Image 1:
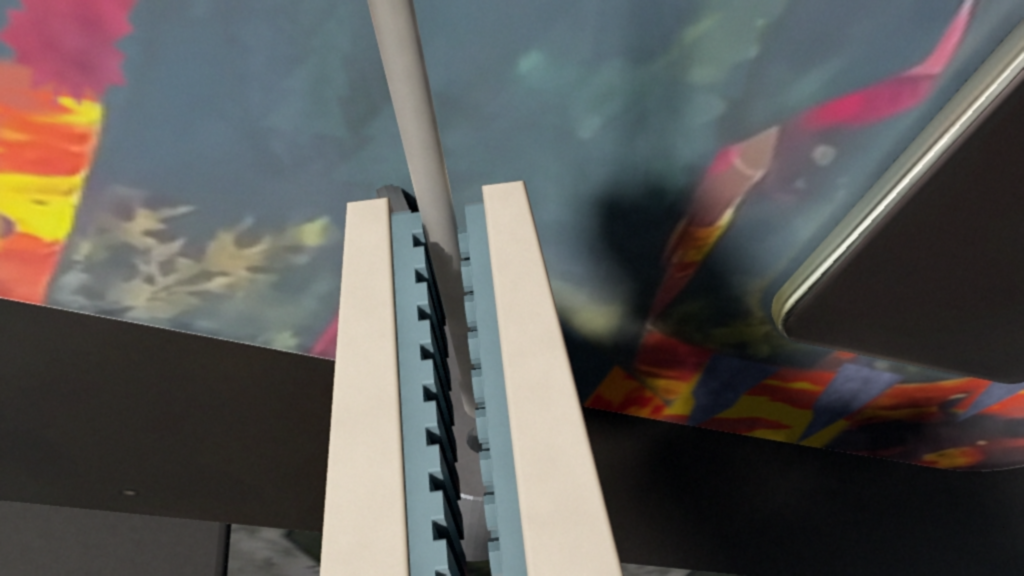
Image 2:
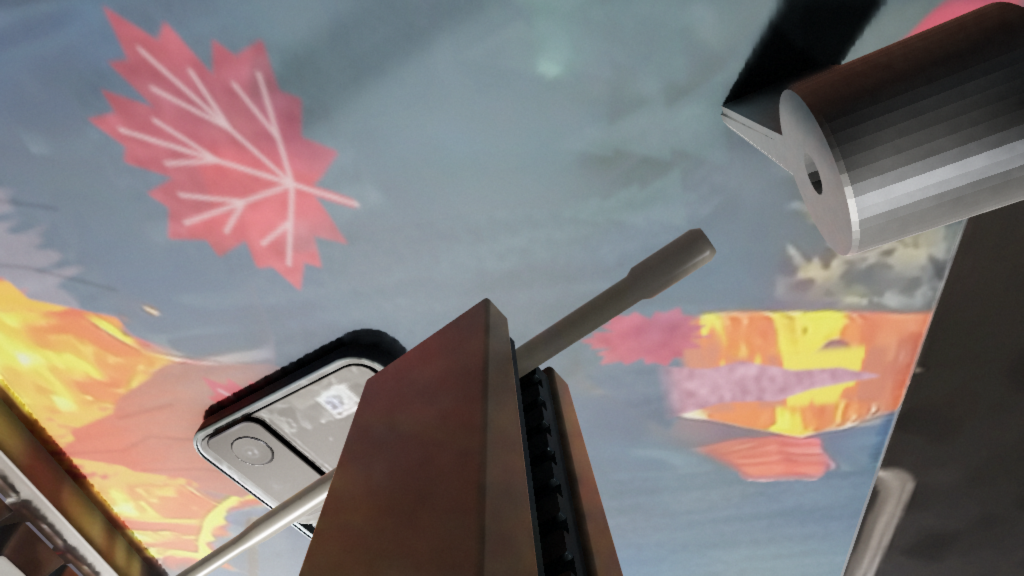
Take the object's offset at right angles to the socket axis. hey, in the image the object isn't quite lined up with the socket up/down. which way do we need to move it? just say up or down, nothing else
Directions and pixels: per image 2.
up

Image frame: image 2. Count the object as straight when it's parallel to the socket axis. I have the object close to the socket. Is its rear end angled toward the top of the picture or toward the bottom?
Bottom

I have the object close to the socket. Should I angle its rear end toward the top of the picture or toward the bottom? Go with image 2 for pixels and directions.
Top

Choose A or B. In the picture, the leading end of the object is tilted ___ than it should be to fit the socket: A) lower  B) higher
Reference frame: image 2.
B

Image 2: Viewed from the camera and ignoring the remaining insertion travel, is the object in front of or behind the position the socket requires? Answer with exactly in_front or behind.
in_front

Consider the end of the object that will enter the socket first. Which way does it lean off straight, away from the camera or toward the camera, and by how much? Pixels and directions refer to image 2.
Away from the camera, 2°

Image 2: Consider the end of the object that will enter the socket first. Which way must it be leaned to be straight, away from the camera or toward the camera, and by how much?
Toward the camera, 2°
